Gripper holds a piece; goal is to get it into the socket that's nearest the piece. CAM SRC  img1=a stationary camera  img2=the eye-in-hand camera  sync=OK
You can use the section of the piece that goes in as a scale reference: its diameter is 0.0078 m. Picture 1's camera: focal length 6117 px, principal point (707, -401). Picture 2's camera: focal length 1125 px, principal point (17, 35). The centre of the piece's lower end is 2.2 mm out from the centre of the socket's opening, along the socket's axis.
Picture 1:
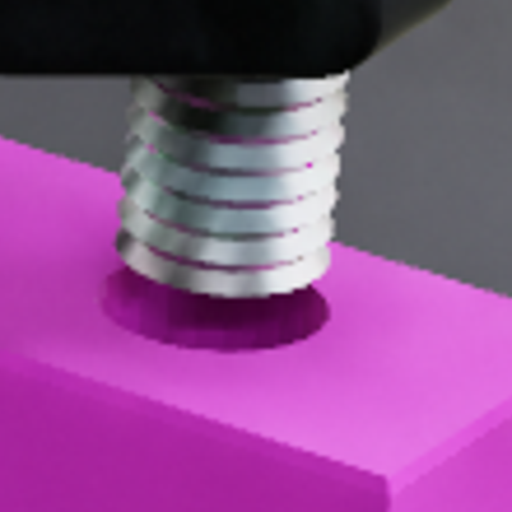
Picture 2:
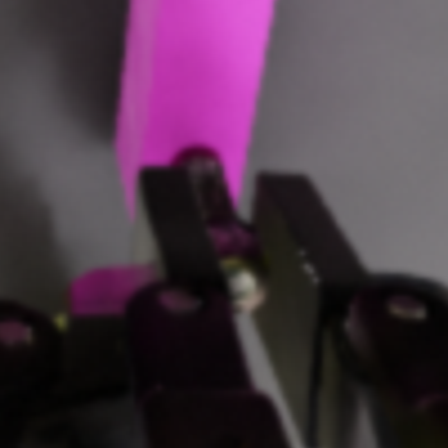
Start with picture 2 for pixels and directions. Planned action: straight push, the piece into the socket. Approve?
Yes. It's lined up and straight, so push it straight in.
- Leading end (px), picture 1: (221, 248)
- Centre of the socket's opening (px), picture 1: (213, 302)
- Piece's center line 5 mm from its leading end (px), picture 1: (234, 123)
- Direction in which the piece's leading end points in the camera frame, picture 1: [-0.12, 0.94, 0.32]
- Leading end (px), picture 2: (199, 175)
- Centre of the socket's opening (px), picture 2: (195, 166)
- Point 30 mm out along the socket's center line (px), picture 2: (238, 302)
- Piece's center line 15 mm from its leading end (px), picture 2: (217, 241)
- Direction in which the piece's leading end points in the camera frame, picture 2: [-0.04, -0.53, 0.85]
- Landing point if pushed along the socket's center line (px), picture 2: (196, 167)
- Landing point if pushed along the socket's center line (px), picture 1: (216, 302)
